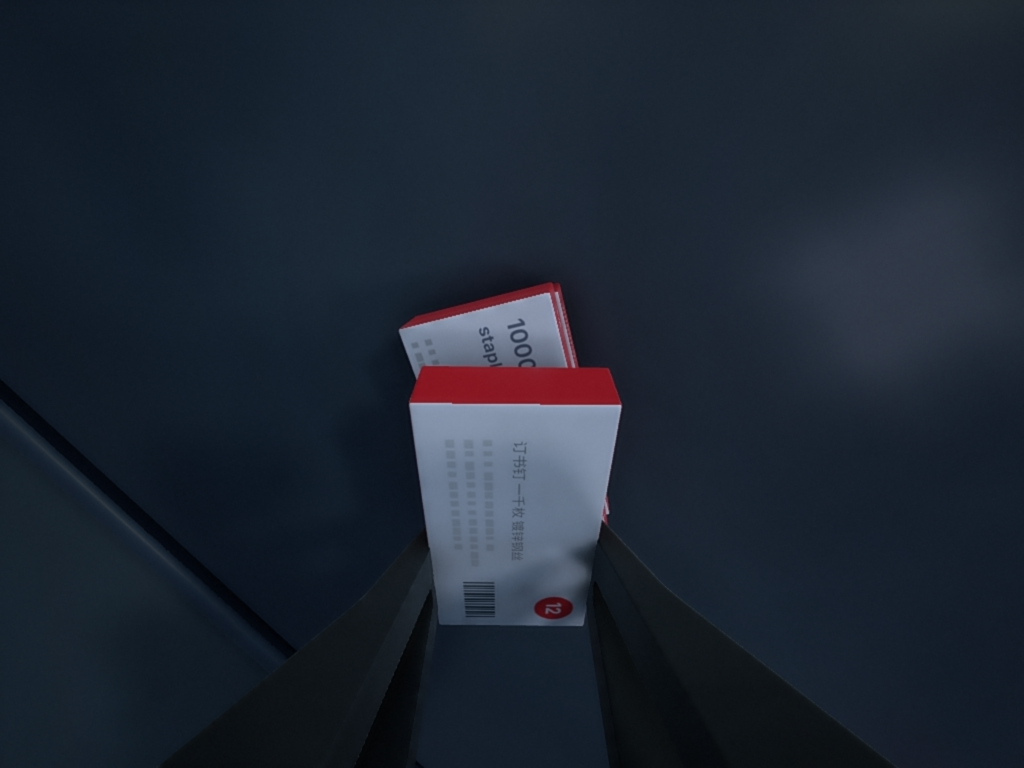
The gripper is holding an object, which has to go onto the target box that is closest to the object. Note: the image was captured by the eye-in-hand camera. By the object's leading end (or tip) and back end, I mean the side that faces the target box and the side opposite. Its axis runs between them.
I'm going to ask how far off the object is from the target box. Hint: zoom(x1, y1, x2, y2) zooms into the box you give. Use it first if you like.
zoom(210, 160, 800, 750)
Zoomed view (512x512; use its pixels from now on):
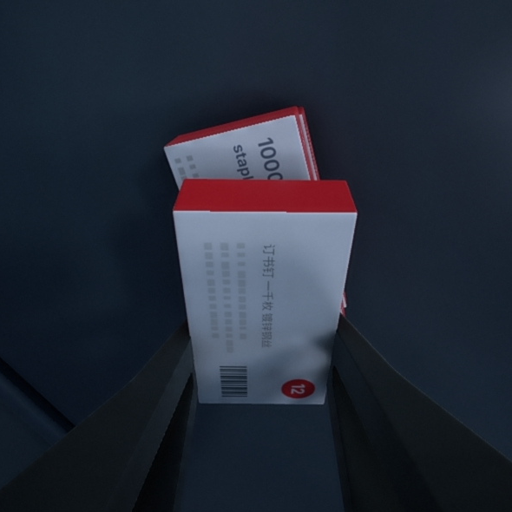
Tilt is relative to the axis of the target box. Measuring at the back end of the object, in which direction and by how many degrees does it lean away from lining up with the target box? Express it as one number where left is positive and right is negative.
-8°
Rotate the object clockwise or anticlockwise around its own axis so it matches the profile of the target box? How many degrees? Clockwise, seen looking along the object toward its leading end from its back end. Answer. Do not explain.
anticlockwise, 17 deg
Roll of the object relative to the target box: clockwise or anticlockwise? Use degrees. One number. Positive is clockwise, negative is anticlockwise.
17
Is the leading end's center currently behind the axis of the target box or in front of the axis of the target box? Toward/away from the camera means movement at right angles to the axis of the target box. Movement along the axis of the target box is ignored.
behind
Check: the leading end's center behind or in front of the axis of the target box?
behind
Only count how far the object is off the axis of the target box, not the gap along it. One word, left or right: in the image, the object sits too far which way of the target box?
right
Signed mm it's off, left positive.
-3.1 mm
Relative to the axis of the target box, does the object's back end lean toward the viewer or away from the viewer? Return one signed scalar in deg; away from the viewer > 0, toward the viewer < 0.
9
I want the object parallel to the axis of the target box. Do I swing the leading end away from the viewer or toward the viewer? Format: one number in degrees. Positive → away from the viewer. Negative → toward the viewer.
9
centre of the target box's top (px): (260, 244)
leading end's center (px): (263, 287)
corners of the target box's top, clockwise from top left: (160, 146), (296, 112), (348, 330), (234, 345)
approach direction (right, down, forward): [0.12, -0.37, 0.92]
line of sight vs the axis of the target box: 30 deg
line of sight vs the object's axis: 46 deg
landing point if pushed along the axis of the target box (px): (266, 267)
